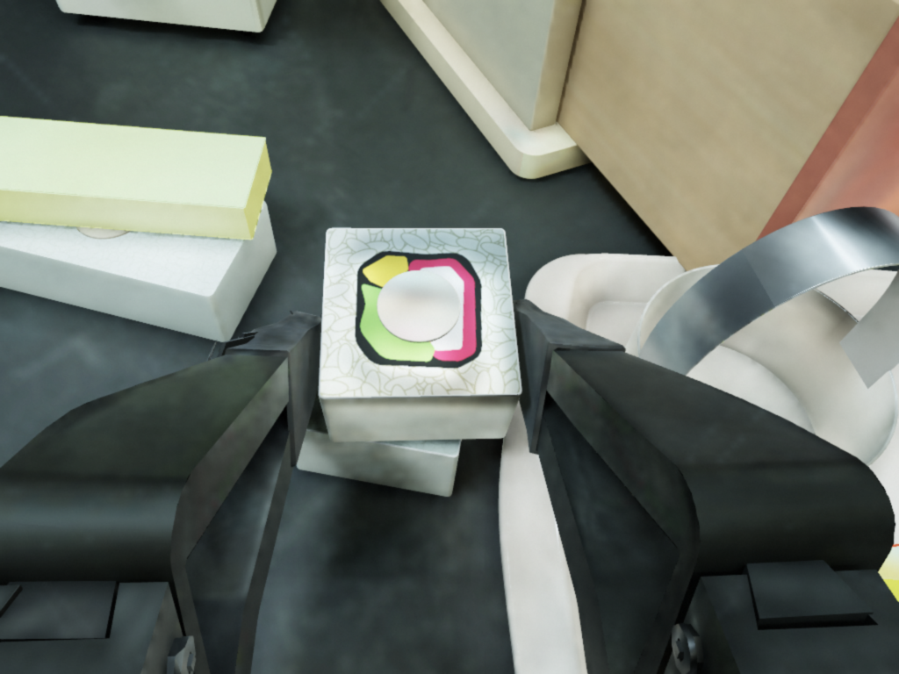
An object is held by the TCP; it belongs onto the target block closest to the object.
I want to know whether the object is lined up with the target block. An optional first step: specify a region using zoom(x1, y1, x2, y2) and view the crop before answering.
zoom(210, 160, 640, 590)
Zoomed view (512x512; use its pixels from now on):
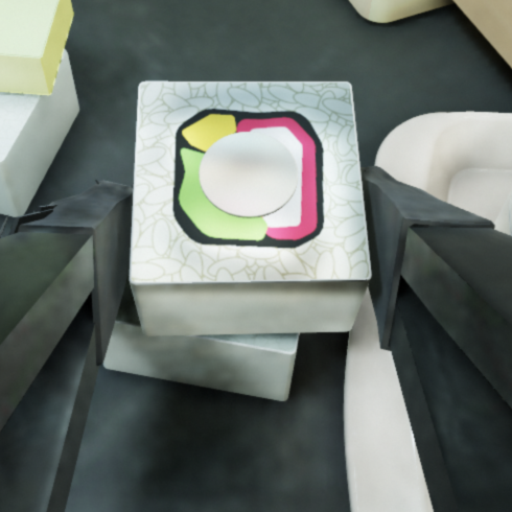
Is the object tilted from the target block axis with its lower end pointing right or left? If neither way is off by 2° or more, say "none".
none
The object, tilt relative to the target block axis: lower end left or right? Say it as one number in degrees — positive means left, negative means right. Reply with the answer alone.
0
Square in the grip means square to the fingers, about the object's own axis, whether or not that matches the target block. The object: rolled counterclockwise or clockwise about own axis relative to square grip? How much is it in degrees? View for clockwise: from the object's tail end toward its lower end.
counterclockwise, 1°
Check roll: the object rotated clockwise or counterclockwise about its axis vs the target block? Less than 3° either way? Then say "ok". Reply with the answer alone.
counterclockwise
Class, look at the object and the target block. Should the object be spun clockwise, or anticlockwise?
clockwise
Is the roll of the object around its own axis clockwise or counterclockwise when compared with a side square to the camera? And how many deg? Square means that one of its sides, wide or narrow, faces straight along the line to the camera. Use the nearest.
counterclockwise, 3°
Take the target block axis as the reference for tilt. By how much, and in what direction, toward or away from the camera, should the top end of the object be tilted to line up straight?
6° away from the camera
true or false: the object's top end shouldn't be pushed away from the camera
false
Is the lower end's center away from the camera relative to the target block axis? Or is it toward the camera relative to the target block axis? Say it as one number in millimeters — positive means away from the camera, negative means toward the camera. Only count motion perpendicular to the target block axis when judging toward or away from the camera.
0
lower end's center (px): (246, 239)
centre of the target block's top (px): (213, 247)
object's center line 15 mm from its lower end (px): (247, 199)
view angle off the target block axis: 32°
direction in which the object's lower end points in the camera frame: [-0.06, 0.48, 0.88]
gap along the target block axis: 4 mm
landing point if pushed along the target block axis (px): (245, 249)
